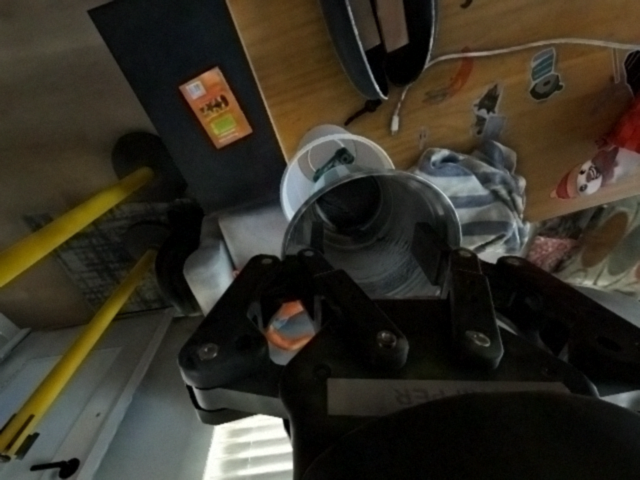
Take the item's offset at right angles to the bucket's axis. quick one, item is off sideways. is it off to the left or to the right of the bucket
to the right

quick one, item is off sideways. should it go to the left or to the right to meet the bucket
to the left

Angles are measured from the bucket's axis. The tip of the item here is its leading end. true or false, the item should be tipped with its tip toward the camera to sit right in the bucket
true

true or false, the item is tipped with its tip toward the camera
false

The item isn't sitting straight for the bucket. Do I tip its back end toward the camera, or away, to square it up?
Away
